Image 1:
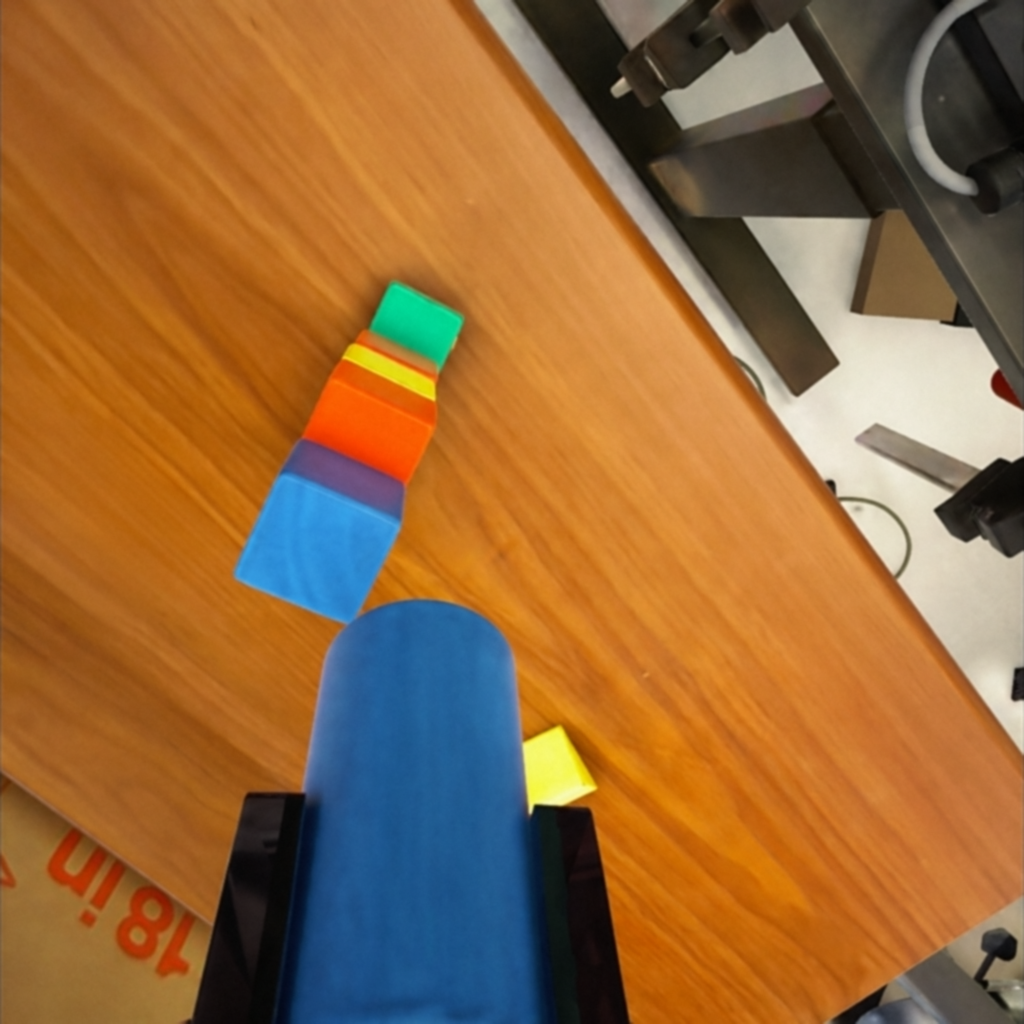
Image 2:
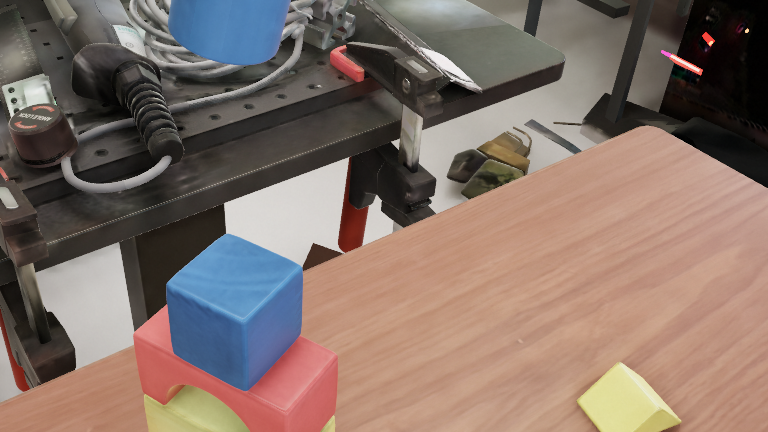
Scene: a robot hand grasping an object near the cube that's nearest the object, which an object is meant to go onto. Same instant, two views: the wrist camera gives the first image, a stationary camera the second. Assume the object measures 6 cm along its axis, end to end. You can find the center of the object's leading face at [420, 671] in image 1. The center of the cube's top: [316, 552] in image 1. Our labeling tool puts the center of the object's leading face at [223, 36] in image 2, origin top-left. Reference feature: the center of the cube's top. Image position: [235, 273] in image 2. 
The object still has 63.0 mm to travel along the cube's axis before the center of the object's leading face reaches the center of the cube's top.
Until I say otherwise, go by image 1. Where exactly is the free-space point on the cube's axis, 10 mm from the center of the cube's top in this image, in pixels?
[310, 570]
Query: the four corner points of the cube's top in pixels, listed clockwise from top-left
[278, 468], [404, 523], [351, 629], [229, 580]
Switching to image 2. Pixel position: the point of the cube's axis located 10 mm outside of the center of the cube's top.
[233, 246]
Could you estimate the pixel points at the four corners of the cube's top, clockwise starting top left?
[161, 282], [226, 229], [305, 263], [244, 323]
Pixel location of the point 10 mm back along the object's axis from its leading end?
[230, 3]
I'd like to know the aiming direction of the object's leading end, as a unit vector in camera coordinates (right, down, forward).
[-0.29, 0.75, 0.60]
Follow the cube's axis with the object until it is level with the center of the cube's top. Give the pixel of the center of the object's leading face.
[232, 220]
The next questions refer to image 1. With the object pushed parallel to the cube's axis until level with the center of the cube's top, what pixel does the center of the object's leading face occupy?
[424, 527]
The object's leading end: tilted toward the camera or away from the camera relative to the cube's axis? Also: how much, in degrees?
toward, 13°
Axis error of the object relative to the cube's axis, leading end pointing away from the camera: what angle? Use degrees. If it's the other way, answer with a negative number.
-13
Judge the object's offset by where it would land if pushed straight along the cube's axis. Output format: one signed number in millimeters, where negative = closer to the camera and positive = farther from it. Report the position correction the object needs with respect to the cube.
11
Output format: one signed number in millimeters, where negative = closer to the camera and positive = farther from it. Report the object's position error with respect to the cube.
-11
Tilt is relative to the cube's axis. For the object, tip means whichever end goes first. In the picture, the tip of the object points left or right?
left
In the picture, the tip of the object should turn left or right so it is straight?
right
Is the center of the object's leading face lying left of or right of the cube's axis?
right
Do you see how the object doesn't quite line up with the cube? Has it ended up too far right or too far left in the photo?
It's ended up too far right.
